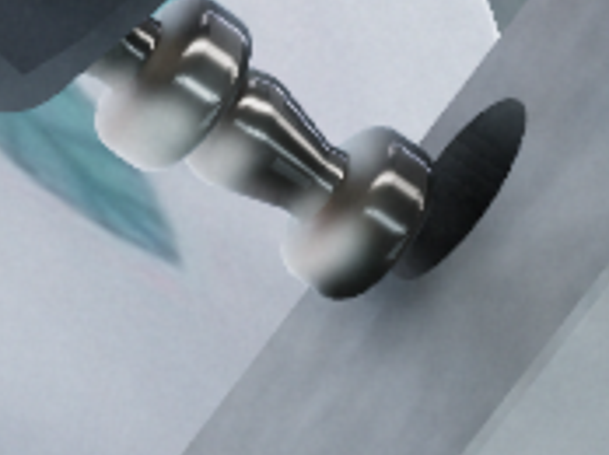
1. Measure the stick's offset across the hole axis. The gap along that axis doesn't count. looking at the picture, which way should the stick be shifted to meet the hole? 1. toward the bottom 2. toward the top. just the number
2
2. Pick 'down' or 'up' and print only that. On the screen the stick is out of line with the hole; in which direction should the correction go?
up
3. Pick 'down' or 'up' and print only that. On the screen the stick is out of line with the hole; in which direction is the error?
down
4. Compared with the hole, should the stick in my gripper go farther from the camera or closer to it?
It should go closer to the camera.
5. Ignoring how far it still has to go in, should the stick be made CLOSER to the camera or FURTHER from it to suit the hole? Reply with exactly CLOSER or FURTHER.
CLOSER
